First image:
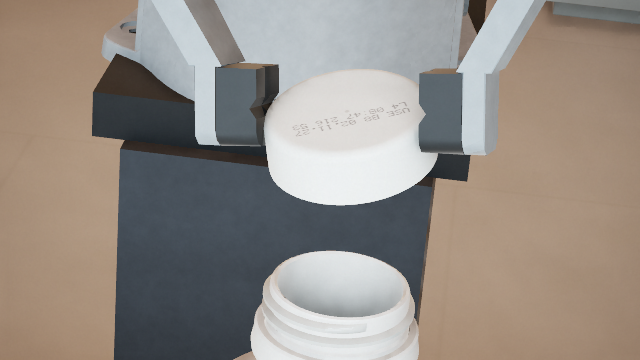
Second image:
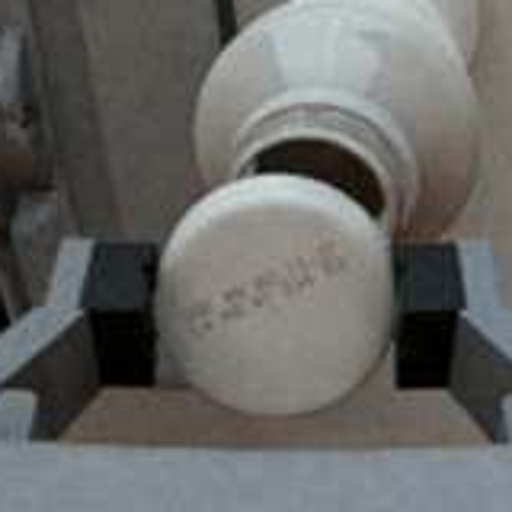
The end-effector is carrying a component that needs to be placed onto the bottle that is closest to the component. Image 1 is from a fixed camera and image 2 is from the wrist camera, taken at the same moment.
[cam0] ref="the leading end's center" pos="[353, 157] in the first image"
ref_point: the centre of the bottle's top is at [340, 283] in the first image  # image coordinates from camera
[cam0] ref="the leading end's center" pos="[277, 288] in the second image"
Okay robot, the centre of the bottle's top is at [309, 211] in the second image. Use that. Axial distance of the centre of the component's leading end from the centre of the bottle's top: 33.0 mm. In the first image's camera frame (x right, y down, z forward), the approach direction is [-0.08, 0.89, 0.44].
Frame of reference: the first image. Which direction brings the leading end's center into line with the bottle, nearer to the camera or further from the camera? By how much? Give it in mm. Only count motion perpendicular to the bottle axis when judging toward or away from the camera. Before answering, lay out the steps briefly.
The first image: leading end at [353, 157], bottle at [340, 283]
The second image: leading end at [277, 288], bottle at [309, 211]
Let g be the gap along the axis, d the offset away from the first image's camera, and s the offset to the right in the first image
s ≈ 0.2 mm
In the first image it looks 28.6 mm out along the axis: 0.87 g + 0.49 d = 28.6
In the second image it looks 13.8 mm out along the axis: 0.42 g + 0.78 d + 0.47 s = 13.8
Solving: g = 33.0 mm, d = -0.2 mm
Final answer: further, 0.2 mm
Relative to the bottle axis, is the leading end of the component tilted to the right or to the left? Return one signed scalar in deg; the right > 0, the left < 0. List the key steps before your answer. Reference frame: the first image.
Leading end at [353, 157]
10 mm back along its center line: [348, 120]
If it were straight, that would be at [357, 117]
The difference has a component of 8.1 px to the left
At about 4.46 px/mm, that's 8.1 / 4.46 = 1.8 mm
Its back end leans asin(1.8 / 10) = 10° that way, so its leading end points to the right
Final answer: 10
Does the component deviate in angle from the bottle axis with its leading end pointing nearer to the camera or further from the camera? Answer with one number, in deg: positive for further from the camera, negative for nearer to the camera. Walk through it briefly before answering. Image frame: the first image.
If it were straight, the component would be seen about 65° from end-on
It's seen about 57° from end-on
Its back end leans 65 - 57 = 8° nearer to the camera, so its leading end points further from the camera
Final answer: 8
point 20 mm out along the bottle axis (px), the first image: [347, 208]
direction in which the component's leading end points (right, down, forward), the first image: [0.11, 0.83, 0.55]
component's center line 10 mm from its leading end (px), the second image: [275, 307]
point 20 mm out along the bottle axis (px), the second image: [292, 255]
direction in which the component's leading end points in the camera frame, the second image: [0.02, -0.03, 1.00]
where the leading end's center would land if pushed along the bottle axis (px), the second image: [308, 211]
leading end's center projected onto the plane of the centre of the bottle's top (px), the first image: [341, 283]
